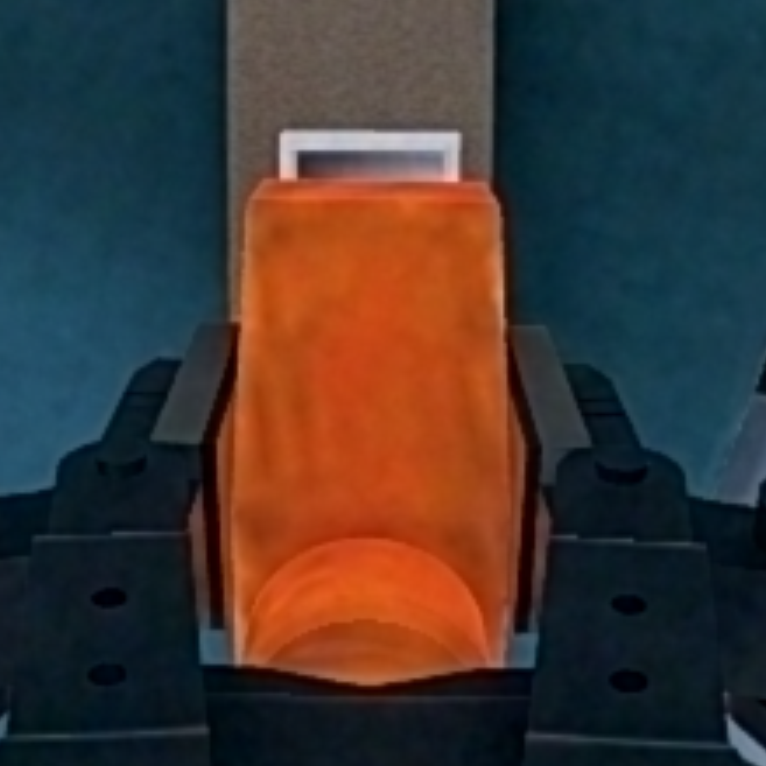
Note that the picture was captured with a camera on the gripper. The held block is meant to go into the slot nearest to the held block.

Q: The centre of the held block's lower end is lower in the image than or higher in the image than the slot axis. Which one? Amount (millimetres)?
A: Higher, 4.2 mm
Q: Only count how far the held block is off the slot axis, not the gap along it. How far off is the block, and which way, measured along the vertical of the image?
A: 4.2 mm toward the top
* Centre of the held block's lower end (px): (372, 404)
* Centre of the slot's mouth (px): (369, 311)
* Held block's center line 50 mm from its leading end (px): (370, 552)
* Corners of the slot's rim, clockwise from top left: (289, 150), (450, 150), (446, 463), (292, 462)
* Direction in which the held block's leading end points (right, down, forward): [-0.03, -0.12, 0.99]
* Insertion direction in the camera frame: [-0.03, -0.13, 0.99]
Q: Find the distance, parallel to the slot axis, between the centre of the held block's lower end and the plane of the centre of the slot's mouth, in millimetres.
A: Unclear from nearly end-on: roughly 58 to 83 mm. A look from the side would help.
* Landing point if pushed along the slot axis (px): (372, 290)
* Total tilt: 0°
